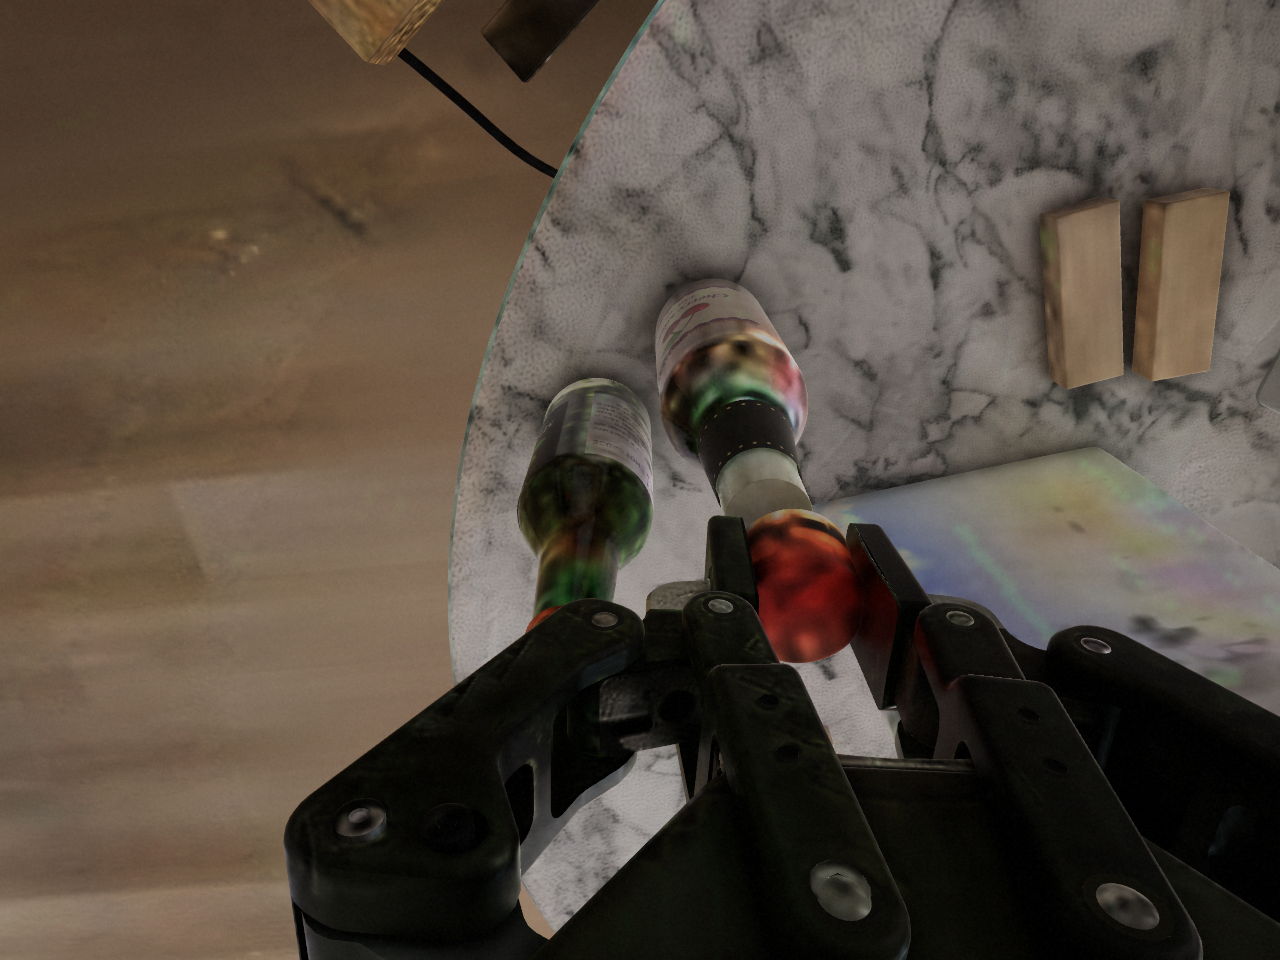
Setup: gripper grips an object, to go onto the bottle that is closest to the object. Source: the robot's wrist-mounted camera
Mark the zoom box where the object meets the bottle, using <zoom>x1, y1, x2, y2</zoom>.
<zoom>660, 440, 890, 670</zoom>
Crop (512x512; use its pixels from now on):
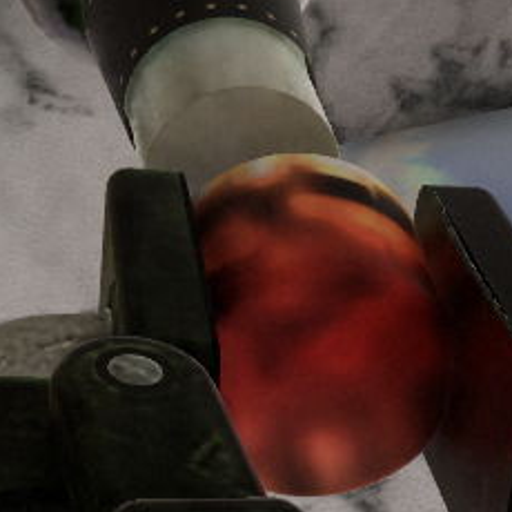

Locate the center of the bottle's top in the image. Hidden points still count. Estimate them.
[242, 175]

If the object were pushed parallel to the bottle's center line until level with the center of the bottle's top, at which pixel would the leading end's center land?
[257, 169]

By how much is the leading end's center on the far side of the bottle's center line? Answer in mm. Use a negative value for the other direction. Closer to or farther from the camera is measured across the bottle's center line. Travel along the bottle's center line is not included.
-0.1

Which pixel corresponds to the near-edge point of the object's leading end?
[254, 157]

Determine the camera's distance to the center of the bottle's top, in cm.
18.9 cm

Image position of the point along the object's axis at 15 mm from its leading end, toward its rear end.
[311, 352]

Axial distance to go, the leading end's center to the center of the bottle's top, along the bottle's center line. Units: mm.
20.0 mm

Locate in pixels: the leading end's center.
[289, 266]

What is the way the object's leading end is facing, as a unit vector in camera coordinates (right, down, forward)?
[0.04, -0.41, 0.91]
